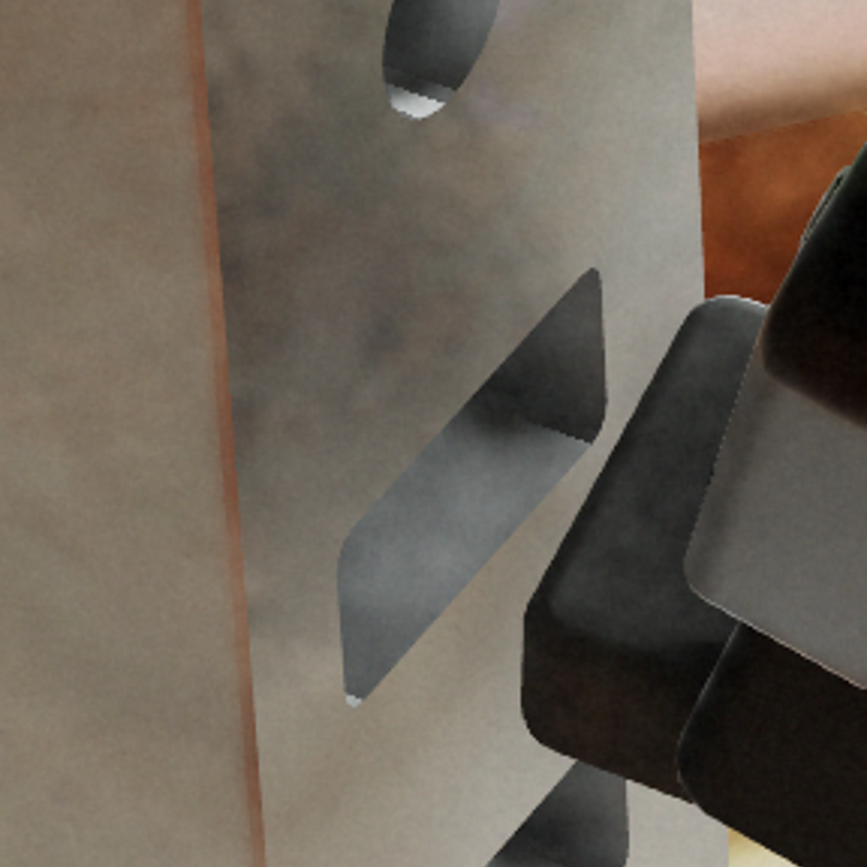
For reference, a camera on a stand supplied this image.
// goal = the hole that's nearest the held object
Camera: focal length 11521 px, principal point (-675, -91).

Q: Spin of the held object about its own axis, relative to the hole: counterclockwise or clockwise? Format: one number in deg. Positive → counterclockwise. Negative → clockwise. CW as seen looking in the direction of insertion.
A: 9

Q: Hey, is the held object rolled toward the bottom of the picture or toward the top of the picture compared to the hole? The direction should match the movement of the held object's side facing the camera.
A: Down

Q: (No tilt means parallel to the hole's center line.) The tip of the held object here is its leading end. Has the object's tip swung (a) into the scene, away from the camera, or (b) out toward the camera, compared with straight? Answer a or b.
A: b

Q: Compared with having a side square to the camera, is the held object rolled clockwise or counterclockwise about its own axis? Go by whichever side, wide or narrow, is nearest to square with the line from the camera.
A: Clockwise

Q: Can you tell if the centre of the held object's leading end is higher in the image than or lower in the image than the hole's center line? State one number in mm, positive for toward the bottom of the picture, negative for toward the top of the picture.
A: -1.5

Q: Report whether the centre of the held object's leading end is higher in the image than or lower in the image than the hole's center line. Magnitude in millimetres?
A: 1.5 mm higher

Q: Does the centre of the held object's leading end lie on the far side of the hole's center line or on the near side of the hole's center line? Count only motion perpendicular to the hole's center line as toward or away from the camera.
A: Far side

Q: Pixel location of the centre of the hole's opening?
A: (474, 485)

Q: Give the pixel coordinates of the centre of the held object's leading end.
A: (603, 506)

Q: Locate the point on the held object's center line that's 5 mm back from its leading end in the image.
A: (682, 535)

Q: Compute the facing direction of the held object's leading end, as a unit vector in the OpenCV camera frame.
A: [-0.88, -0.33, 0.33]

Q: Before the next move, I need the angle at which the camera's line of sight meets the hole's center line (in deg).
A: 65

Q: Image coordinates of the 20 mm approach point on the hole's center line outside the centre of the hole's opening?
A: (773, 598)

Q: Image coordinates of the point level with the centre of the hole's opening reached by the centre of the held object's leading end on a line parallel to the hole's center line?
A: (498, 467)

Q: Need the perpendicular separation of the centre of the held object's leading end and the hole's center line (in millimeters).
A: 2.7
